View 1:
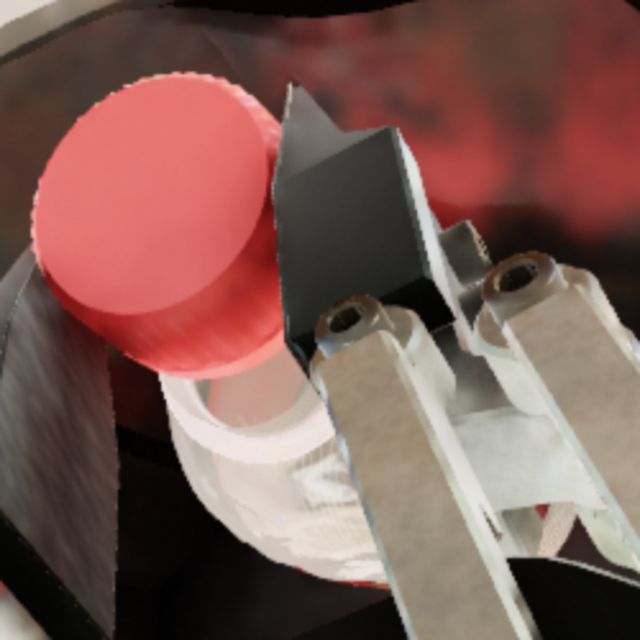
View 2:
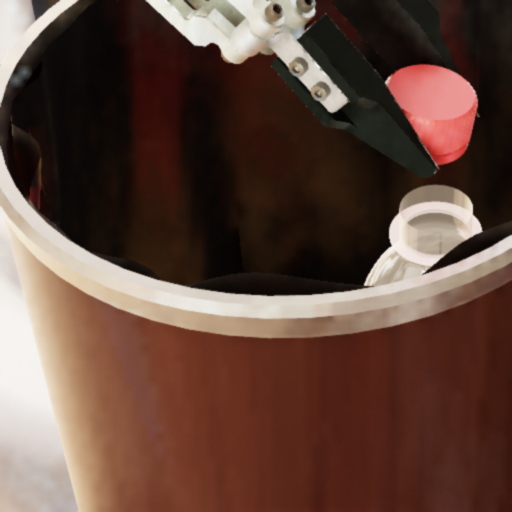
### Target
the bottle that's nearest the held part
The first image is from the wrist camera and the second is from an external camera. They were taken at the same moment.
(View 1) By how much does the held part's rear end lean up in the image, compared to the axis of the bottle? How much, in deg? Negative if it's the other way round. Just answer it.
8
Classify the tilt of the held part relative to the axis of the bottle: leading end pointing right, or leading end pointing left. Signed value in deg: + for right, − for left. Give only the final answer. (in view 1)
5
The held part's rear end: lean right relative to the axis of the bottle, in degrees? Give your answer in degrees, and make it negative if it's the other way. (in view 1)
-5
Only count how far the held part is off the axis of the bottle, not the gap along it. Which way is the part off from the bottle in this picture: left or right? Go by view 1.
right
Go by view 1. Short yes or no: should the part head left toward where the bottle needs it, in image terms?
Yes
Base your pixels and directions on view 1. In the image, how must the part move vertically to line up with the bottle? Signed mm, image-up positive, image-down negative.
-2 mm
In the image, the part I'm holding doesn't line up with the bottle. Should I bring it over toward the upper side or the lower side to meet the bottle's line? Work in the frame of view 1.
lower
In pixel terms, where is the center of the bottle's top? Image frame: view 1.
(260, 351)
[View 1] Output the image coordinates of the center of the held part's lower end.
(213, 252)
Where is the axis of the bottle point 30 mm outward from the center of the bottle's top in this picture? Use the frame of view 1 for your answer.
(193, 309)
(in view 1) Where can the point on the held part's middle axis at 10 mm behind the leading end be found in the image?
(177, 219)
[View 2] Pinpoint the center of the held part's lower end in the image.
(421, 133)
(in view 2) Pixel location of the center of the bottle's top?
(435, 231)
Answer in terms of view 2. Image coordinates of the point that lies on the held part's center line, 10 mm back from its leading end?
(427, 110)
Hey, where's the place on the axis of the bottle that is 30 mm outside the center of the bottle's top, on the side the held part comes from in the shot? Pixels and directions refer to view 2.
(437, 165)
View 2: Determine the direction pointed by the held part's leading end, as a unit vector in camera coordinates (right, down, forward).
[-0.09, 0.69, 0.72]
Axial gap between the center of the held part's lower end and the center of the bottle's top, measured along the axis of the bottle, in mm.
50 mm
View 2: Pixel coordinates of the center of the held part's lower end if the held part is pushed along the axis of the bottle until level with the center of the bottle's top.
(420, 246)
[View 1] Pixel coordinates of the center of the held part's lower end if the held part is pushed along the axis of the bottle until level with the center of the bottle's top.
(321, 334)
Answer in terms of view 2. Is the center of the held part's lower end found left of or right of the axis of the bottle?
Left
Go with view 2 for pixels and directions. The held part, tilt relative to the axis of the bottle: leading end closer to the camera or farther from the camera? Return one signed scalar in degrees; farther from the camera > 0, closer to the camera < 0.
2
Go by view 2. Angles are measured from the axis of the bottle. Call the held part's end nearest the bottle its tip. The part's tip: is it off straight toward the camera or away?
Away, by 2°.
